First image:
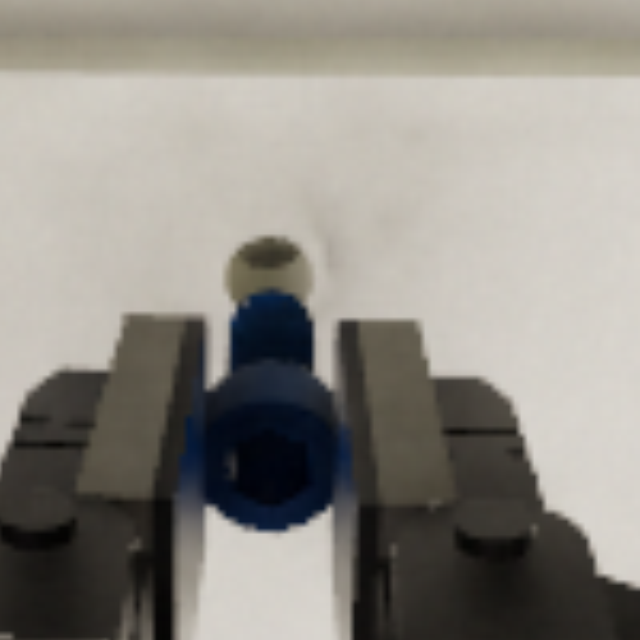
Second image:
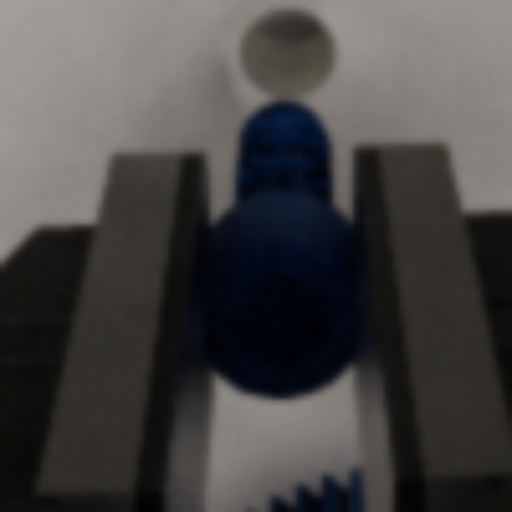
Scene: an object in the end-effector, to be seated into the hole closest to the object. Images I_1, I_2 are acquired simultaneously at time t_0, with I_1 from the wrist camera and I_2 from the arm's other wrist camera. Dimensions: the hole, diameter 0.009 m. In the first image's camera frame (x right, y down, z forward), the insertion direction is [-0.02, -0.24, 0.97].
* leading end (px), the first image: (271, 326)
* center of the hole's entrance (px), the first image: (269, 278)
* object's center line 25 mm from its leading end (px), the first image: (269, 452)
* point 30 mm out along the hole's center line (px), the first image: (274, 411)
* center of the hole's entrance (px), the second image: (287, 54)
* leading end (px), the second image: (284, 143)
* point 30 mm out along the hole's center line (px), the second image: (277, 210)
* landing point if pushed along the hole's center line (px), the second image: (289, 70)
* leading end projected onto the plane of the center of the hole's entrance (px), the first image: (268, 264)
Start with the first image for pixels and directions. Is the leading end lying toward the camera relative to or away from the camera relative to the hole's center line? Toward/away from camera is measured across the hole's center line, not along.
toward
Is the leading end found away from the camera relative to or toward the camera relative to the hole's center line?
toward
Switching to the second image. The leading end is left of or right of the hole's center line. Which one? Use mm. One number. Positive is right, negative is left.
0.2
